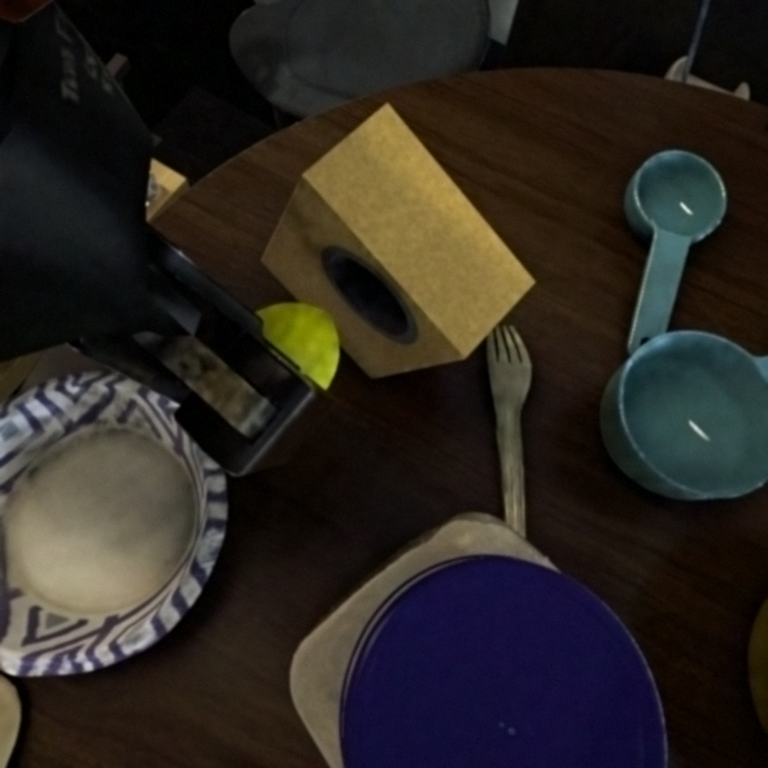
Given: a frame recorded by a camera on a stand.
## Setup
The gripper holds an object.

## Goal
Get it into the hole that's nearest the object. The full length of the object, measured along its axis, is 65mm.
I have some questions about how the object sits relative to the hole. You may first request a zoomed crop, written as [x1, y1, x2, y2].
[270, 150, 510, 390]
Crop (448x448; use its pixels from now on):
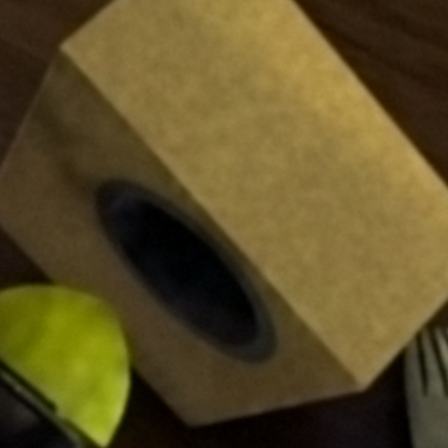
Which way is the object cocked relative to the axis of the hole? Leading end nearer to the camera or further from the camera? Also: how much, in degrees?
nearer, 0.7 deg
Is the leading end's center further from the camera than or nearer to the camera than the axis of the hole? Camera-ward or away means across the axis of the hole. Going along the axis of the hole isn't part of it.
nearer
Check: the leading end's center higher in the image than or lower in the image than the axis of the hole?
higher
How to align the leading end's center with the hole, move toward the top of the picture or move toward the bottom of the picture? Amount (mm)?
down, 7.1 mm
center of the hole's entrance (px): (183, 275)
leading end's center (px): (108, 306)
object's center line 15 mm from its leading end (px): (64, 349)
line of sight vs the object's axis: 73.7 deg
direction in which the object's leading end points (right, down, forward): [0.66, -0.71, 0.26]
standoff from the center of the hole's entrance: 20.8 mm
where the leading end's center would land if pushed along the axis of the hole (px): (168, 249)
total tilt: 1.2 deg
